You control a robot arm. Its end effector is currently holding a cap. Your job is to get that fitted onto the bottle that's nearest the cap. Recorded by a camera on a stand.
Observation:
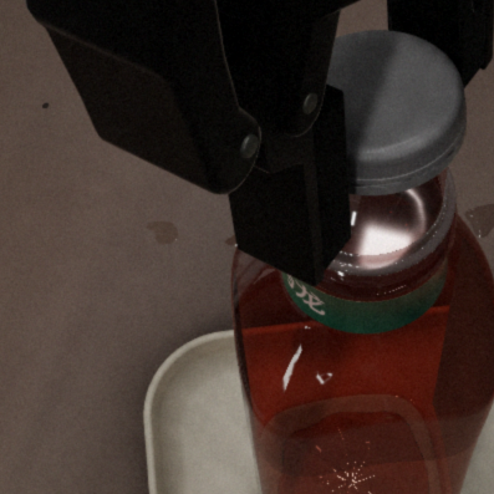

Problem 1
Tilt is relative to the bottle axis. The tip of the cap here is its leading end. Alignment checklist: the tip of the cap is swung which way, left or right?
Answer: right
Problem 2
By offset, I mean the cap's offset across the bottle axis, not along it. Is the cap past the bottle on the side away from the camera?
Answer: Yes
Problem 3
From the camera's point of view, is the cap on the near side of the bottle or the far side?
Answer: The far side.
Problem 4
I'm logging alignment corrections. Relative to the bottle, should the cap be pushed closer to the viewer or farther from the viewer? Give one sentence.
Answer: It should be pushed closer to the viewer.
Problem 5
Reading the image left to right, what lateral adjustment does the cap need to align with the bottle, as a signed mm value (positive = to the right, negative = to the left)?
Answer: -1.0 mm
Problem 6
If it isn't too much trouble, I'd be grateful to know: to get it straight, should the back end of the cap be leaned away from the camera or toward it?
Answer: Toward
